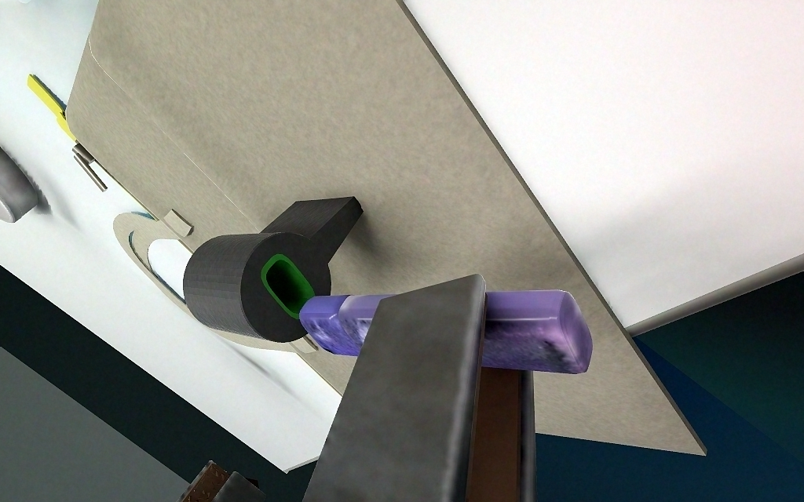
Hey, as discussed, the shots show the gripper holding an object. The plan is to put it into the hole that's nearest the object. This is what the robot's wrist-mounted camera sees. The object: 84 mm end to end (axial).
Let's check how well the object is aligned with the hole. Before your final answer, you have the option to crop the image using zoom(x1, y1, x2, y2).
zoom(160, 72, 590, 502)
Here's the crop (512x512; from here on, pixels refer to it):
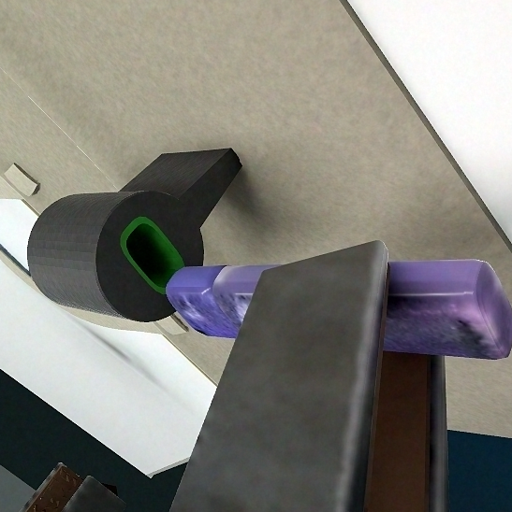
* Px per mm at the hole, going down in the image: 3.3
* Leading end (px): (189, 301)
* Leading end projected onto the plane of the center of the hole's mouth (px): (133, 292)
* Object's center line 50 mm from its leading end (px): (343, 306)
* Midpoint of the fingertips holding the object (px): (354, 314)

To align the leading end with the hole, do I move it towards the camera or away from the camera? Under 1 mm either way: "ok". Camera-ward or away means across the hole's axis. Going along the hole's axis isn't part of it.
Away

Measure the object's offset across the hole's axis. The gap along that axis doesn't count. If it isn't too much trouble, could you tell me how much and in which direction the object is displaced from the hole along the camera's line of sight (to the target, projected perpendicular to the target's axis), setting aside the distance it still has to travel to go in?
5 mm toward the camera

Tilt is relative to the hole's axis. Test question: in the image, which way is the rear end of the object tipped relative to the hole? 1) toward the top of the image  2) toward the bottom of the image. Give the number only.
1

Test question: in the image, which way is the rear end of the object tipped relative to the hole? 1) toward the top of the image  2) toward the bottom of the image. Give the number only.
1
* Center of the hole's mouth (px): (154, 256)

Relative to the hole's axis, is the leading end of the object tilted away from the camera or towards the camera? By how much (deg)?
Towards, 1 degree
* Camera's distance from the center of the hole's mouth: 18.7 cm
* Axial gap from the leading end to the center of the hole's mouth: 26 mm
